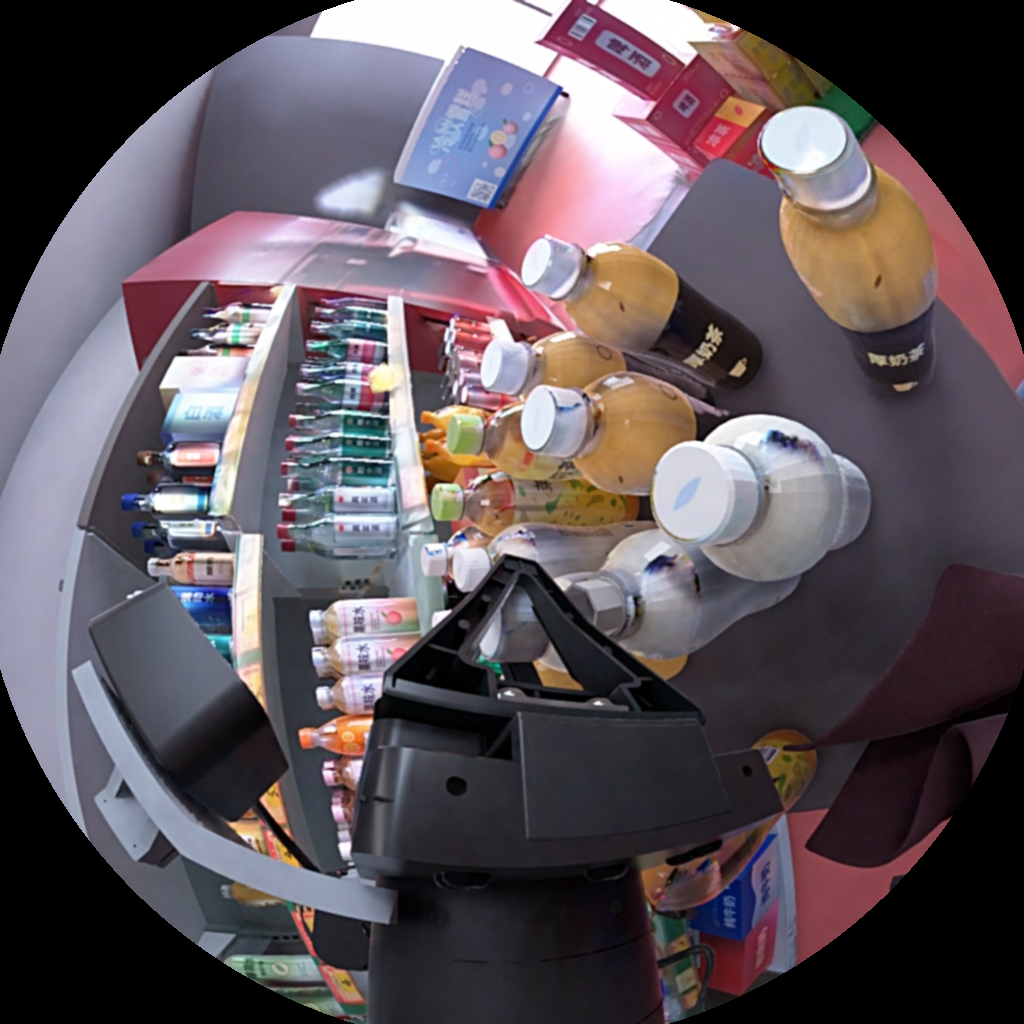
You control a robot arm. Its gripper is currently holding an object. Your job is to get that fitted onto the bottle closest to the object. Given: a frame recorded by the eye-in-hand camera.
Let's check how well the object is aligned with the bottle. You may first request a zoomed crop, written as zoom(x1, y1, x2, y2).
zoom(480, 500, 680, 700)
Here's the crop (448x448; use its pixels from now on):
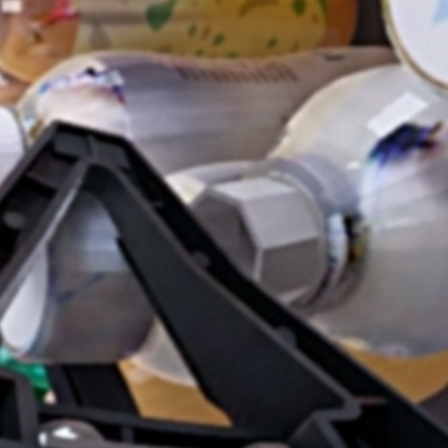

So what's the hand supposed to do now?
Tilt the object's rear end 9° toward the bottom of the picture and 6° nearer to the camera, pivoting on its leading end. Shift the object 3.9 mm further from the camera. Then push it straight on.
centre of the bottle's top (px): [216, 252]
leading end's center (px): [121, 268]
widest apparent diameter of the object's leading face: 185 px
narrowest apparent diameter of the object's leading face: 81 px
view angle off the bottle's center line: 51°
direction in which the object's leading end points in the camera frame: [0.93, 0.12, 0.36]
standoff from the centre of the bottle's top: 23.2 mm
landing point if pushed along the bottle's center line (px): [229, 249]
